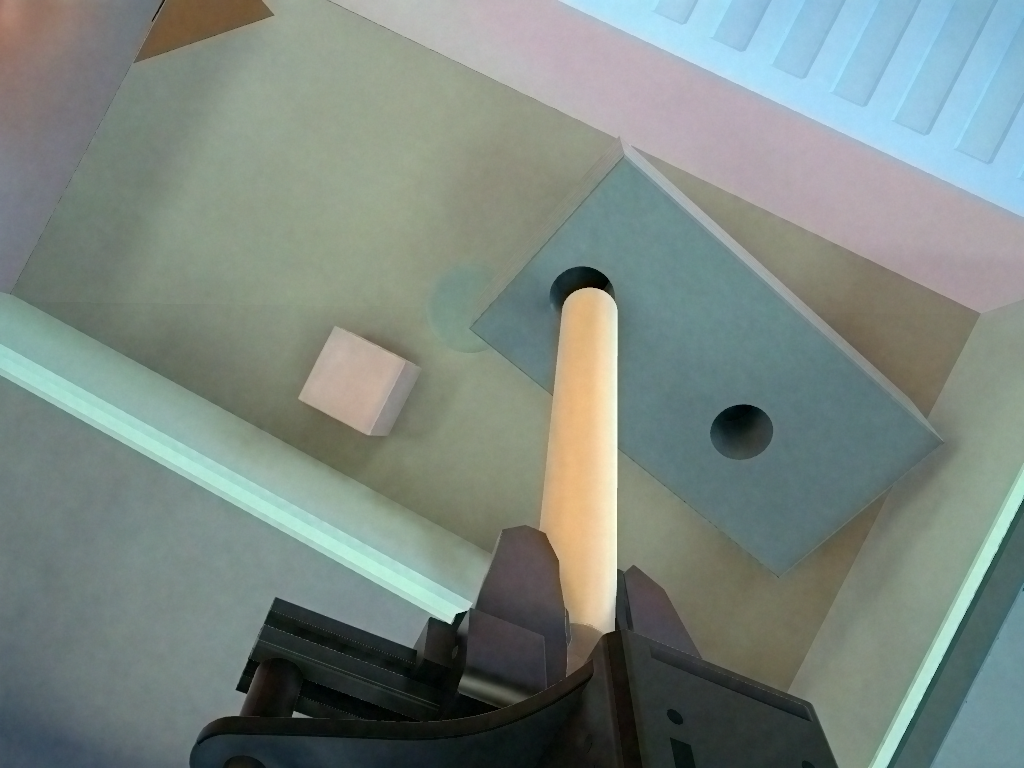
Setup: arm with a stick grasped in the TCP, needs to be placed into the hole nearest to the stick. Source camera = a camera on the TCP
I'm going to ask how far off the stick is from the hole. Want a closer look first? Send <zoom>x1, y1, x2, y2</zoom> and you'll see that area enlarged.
<zoom>470, 210, 700, 440</zoom>
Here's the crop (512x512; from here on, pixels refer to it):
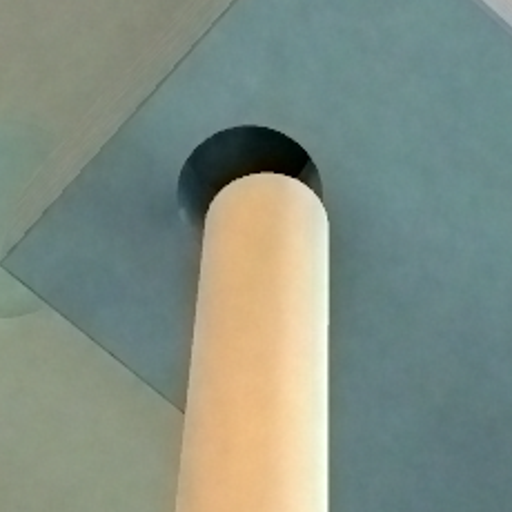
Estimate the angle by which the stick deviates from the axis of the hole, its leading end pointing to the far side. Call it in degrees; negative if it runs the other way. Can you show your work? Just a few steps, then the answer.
If it were straight, the stick would be seen about 19° from end-on
It's seen about 30° from end-on
Its back end leans 30 - 19 = 11° to the far side, so its leading end points to the near side
Final answer: -11
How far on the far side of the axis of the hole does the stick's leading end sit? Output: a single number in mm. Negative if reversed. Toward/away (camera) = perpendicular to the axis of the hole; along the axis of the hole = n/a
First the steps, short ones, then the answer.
Leading end at (266, 225), hole at (249, 195)
Gap along the axis ≈ 7.4 mm
Pushed straight in, it lands at (265, 205)
Its miss has a component of 11.1 px to the far side
Scale that way ≈ 7.57 px/mm
Offset = 11.1 / 7.57 = 1.5 mm
Final answer: 1.5
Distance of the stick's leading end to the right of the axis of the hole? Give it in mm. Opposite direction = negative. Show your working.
Leading end at (266, 225), hole at (249, 195)
Gap along the axis ≈ 7.4 mm
Pushed straight in, it lands at (265, 205)
Its miss has a component of 15.7 px right
Scale that way ≈ 7.99 px/mm
Offset = 15.7 / 7.99 = 2.0 mm
Final answer: 2.0
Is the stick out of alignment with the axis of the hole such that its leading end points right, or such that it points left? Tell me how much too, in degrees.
Right, 2°
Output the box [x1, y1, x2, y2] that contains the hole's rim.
[176, 125, 322, 264]
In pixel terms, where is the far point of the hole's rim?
(252, 264)
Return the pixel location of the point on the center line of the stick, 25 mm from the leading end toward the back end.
(262, 335)
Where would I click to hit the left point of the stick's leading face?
(205, 227)
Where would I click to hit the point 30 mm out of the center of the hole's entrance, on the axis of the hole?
(251, 280)
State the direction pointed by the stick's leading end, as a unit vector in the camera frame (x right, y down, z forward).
[0.09, -0.56, 0.82]
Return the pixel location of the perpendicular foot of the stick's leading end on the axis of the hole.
(250, 214)
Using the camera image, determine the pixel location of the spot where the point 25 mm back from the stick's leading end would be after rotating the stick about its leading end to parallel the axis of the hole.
(270, 300)
